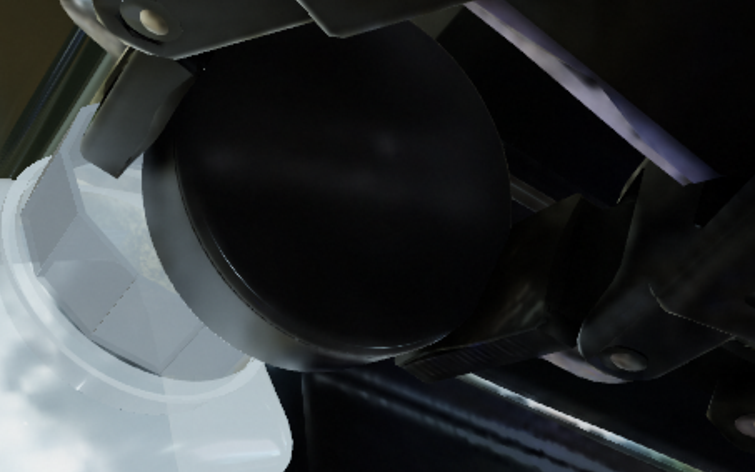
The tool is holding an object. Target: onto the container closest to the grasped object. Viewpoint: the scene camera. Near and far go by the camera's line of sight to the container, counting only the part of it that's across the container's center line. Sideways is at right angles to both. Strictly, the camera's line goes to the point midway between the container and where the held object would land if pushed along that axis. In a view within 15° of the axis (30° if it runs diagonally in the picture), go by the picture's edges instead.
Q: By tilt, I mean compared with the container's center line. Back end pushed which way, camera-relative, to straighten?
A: Away from the camera.
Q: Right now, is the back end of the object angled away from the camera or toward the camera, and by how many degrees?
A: Toward the camera, 27 degrees
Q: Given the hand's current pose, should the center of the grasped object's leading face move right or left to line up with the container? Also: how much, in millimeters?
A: left, 13 mm
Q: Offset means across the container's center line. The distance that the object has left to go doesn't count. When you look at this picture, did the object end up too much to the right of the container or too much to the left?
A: right
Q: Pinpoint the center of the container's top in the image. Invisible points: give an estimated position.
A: [199, 204]
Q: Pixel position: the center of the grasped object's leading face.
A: [303, 203]
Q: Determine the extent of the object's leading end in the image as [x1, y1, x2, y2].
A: [140, 45, 443, 371]
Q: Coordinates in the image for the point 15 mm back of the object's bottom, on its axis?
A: [348, 170]
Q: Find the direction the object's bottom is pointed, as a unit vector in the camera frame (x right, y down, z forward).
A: [-0.43, 0.22, 0.88]
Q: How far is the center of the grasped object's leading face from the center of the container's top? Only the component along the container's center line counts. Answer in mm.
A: 13 mm
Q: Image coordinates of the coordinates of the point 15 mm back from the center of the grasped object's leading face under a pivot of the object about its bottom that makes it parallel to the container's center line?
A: [360, 140]
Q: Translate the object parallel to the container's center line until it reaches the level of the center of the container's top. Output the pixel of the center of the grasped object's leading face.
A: [259, 251]
